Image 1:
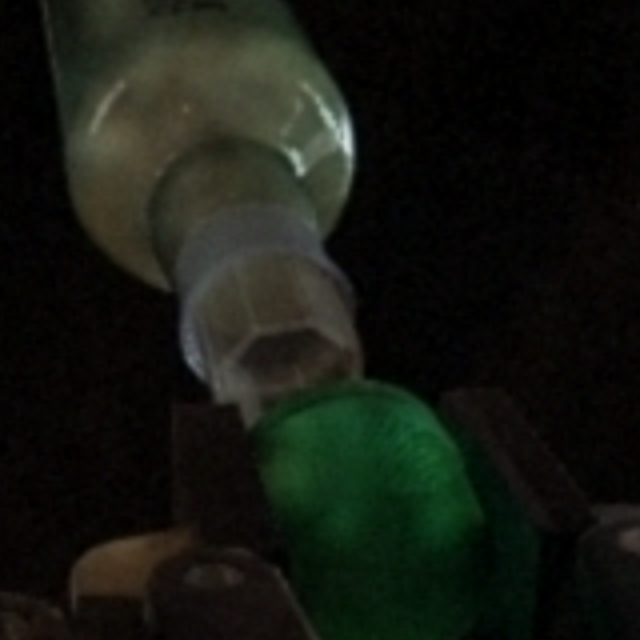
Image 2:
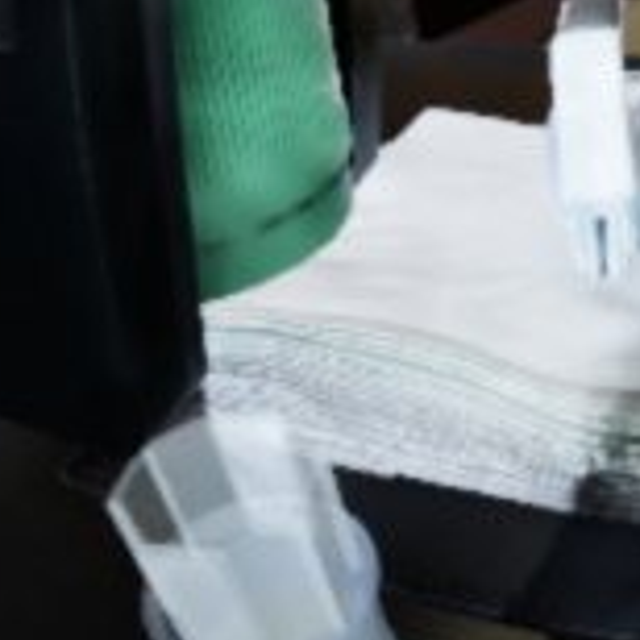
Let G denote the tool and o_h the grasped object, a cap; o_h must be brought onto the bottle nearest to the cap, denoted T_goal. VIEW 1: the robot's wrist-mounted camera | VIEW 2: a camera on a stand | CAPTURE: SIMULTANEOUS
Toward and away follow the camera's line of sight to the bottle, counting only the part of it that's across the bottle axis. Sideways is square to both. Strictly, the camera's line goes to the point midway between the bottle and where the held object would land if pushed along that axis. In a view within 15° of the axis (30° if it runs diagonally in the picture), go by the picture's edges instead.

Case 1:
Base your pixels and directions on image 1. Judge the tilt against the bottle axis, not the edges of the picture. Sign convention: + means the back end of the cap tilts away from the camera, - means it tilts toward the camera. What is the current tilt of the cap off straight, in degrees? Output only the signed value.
-3.4
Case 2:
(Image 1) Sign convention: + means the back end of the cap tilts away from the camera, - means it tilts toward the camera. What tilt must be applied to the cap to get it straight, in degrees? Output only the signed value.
+3.4
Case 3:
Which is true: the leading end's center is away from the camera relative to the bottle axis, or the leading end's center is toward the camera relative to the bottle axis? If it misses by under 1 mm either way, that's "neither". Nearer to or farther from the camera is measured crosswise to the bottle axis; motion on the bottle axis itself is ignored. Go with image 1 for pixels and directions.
toward
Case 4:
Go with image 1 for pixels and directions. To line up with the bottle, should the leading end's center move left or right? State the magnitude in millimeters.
left, 2.2 mm
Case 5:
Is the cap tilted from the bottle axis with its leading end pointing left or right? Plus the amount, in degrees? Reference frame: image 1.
right, 0.7°
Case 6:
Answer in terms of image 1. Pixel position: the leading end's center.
(340, 475)
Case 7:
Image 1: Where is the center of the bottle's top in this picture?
(289, 386)
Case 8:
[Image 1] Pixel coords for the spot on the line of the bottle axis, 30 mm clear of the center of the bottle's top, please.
(339, 534)
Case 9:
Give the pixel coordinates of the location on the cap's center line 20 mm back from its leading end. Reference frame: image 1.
(376, 586)
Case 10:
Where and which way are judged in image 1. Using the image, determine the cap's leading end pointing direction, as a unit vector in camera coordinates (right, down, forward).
[-0.02, -0.44, 0.90]
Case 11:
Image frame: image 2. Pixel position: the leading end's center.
(181, 222)
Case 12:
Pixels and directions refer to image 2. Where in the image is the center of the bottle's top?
(213, 480)
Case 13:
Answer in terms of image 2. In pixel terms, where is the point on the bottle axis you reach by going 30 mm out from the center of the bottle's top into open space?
(103, 188)
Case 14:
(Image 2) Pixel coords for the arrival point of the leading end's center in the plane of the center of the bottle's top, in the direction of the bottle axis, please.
(274, 491)
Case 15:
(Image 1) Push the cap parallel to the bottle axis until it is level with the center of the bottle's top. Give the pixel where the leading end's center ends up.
(293, 344)
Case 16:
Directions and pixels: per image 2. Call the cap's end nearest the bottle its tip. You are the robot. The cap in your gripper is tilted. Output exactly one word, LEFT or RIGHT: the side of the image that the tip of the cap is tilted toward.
LEFT
